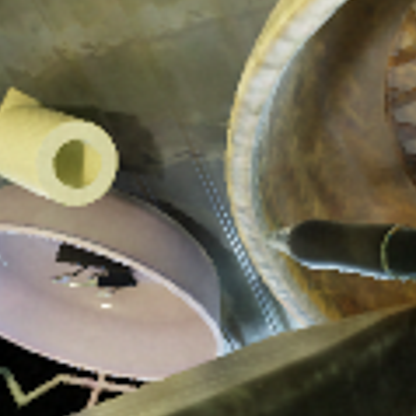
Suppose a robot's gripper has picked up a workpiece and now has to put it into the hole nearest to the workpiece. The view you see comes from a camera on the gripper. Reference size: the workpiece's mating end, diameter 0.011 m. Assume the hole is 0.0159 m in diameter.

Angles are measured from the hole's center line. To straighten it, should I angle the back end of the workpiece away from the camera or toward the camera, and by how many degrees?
Away from the camera, 6 degrees

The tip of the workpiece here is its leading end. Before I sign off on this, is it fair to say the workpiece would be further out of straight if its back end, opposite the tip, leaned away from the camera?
No

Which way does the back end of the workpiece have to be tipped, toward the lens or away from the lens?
Away from the lens

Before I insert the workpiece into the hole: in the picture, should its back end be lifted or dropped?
Dropped

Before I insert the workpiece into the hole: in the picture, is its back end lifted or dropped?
Lifted
